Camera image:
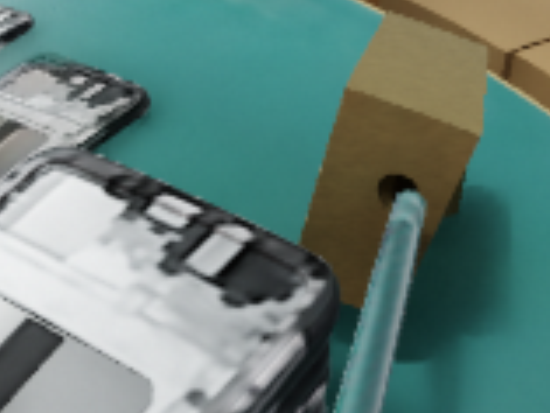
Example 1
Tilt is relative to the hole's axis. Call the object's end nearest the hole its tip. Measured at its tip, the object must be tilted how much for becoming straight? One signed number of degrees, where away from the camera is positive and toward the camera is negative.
+6°
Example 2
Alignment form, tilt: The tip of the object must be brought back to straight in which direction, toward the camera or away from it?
The tip must be brought back 6° away from the camera.
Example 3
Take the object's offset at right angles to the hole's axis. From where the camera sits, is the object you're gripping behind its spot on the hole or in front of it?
In front
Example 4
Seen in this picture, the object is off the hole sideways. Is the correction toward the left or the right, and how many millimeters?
Toward the left, 2.6 mm
